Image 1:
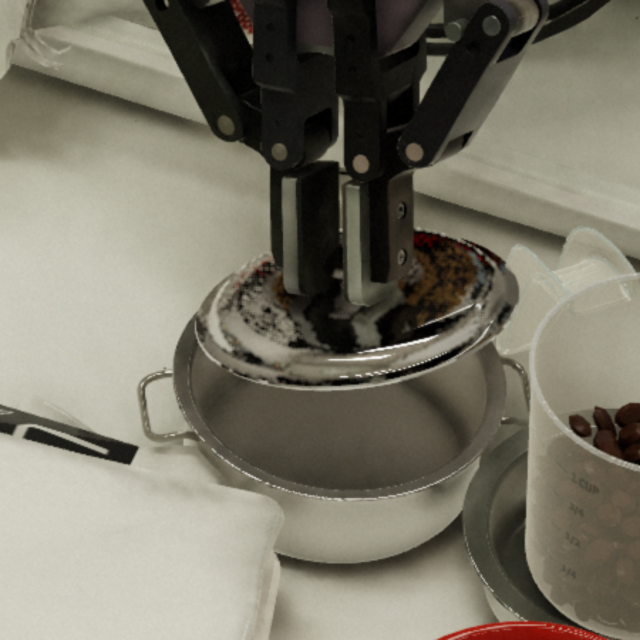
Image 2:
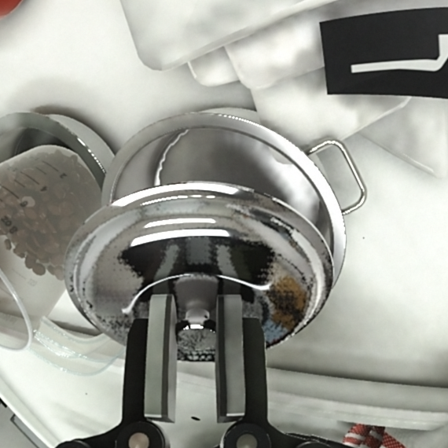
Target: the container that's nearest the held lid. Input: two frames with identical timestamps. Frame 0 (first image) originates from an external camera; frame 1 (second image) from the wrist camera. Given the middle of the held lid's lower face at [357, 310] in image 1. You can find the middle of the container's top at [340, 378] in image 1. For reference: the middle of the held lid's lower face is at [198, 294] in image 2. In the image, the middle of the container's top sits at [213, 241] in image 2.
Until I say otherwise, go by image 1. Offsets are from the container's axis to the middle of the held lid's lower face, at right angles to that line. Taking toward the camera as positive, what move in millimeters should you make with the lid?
9 mm
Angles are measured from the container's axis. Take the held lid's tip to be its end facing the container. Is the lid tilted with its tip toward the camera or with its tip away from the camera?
It's tilted 16° with its tip toward the camera.
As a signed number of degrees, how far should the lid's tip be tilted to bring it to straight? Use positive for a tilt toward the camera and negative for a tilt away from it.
-16°
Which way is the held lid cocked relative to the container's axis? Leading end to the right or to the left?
Right
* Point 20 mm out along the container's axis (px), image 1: [345, 331]
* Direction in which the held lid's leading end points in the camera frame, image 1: [0.10, 0.88, 0.46]
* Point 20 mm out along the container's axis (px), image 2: [195, 273]
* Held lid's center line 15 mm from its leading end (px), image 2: [197, 330]
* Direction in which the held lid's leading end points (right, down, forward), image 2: [0.03, -0.76, 0.65]
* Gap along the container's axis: 21 mm
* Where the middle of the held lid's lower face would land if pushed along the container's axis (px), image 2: [215, 260]
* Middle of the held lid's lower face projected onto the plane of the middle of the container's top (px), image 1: [351, 359]
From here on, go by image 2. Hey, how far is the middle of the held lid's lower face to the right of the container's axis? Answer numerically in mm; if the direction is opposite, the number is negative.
+4
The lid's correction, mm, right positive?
-4 mm
